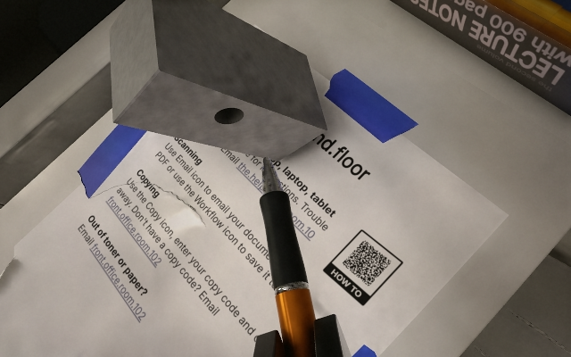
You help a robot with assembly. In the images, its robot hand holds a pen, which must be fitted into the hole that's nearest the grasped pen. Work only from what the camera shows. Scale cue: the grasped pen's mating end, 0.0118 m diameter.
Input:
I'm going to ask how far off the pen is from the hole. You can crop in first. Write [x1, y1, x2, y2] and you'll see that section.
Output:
[150, 0, 480, 330]
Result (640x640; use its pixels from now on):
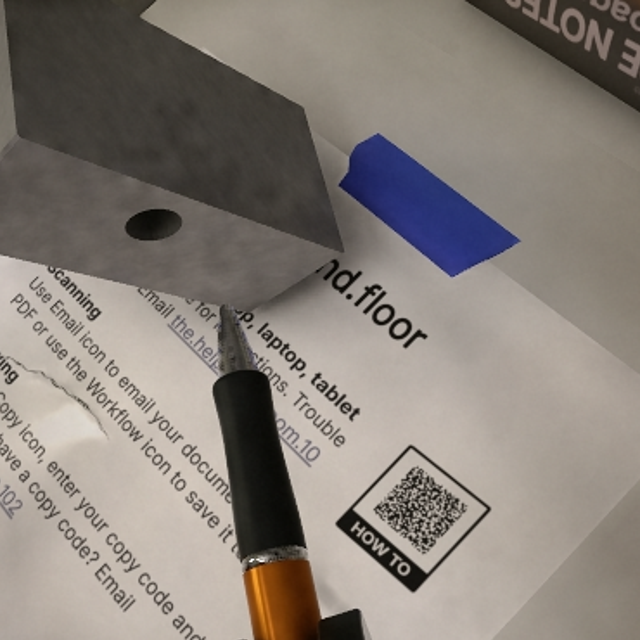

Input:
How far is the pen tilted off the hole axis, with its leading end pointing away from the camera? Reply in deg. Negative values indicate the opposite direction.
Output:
6.2

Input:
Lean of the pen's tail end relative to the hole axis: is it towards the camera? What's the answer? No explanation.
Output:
Yes

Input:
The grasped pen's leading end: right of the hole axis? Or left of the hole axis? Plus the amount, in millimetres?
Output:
12.6 mm right

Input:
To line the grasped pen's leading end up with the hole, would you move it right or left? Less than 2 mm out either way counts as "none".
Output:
Left

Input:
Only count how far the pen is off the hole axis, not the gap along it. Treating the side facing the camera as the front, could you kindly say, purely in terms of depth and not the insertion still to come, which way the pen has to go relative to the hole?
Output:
Toward the back

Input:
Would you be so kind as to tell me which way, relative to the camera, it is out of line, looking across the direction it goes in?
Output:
Toward the camera

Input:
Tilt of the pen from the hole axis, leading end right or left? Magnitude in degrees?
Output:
1.0° right
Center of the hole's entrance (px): [153, 225]
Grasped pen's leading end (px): [225, 306]
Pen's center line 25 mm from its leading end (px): [246, 413]
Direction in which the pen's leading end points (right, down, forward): [-0.19, -0.86, 0.47]
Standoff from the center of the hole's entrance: 33.7 mm
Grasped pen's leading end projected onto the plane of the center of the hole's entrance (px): [198, 176]
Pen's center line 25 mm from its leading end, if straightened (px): [248, 417]
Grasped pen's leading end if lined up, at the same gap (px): [175, 347]
